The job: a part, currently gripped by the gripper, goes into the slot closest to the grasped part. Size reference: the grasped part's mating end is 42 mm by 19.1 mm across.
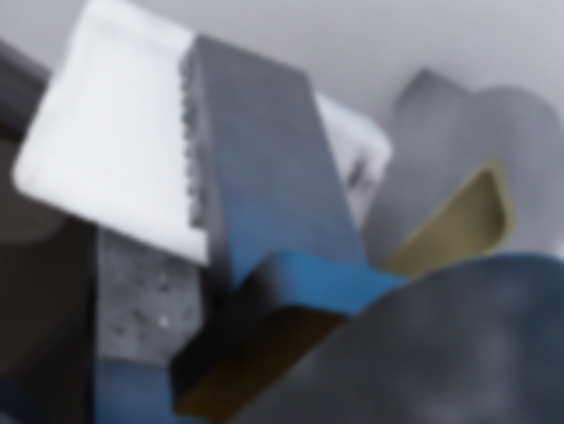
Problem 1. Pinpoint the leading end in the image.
(343, 213)

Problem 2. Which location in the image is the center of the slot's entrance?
(437, 253)

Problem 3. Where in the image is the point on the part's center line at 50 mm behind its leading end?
(137, 122)

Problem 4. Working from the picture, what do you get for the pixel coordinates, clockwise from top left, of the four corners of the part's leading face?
(375, 124), (401, 148), (309, 303), (293, 268)

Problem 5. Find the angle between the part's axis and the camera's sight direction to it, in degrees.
65°

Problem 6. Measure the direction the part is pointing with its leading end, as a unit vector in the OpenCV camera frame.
[0.87, 0.38, 0.32]

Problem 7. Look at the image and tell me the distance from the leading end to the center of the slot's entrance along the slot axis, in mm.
25.7 mm

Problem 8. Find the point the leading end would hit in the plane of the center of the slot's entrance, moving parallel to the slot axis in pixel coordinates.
(433, 250)

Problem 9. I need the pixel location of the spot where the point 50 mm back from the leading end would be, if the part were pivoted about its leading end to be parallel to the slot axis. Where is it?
(135, 126)

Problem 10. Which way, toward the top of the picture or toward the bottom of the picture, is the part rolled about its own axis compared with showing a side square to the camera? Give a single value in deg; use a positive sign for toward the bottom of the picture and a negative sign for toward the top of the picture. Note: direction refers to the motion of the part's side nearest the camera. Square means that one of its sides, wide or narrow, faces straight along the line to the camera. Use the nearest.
15

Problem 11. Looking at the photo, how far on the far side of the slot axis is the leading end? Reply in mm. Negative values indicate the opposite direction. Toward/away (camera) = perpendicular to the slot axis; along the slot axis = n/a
2.3

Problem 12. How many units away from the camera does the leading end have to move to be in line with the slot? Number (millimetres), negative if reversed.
-2.3

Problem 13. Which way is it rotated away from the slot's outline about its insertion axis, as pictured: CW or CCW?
CCW

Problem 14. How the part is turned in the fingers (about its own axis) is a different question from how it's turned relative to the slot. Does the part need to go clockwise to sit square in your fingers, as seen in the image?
Yes
